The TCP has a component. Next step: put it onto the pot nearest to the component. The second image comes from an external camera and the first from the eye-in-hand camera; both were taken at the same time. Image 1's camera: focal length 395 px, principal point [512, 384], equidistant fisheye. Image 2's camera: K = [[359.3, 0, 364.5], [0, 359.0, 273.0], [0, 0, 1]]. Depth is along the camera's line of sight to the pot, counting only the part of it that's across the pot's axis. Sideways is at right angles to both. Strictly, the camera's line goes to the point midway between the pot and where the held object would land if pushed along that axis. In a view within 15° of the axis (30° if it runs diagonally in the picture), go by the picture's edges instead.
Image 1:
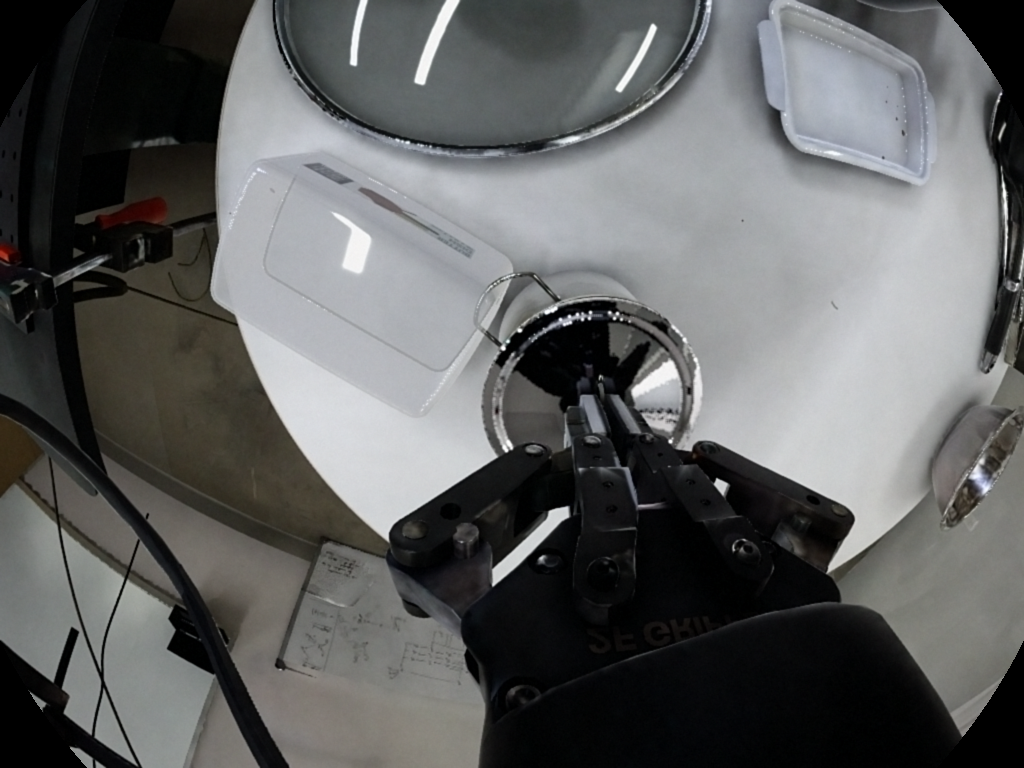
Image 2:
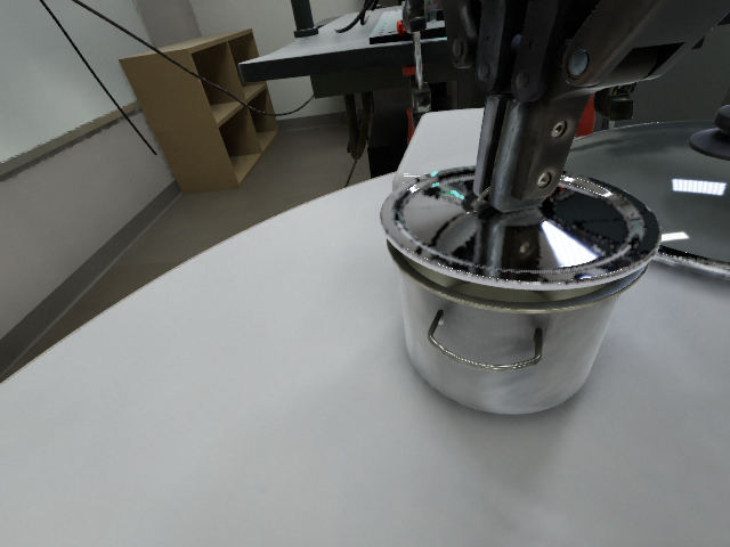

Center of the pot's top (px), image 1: [593, 400]
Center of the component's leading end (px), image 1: [595, 408]
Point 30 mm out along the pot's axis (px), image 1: [605, 440]
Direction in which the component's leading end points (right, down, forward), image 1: [0.04, -0.42, 0.91]
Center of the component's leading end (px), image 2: [505, 214]
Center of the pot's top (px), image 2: [505, 226]
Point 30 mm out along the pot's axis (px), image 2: [514, 154]
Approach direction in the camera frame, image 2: [0.13, 0.78, 0.61]
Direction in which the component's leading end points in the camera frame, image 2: [0.08, 0.81, 0.58]
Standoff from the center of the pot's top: 5.8 mm
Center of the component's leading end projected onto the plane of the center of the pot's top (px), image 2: [503, 226]
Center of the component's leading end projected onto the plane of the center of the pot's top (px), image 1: [593, 402]
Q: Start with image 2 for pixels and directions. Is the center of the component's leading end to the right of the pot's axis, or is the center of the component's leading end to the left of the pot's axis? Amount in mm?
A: 0.6 mm left
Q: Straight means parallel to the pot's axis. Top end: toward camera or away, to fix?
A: toward
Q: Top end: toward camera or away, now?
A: away
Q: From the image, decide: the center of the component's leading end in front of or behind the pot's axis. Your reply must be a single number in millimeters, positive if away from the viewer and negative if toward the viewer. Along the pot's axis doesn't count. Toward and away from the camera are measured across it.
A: -0.4
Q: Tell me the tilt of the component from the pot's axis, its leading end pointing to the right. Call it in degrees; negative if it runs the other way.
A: -2
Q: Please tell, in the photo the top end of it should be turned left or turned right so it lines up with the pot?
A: left
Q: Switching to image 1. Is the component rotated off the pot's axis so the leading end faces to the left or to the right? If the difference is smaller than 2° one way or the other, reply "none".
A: none
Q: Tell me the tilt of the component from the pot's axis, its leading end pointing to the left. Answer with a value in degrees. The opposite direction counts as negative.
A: 0
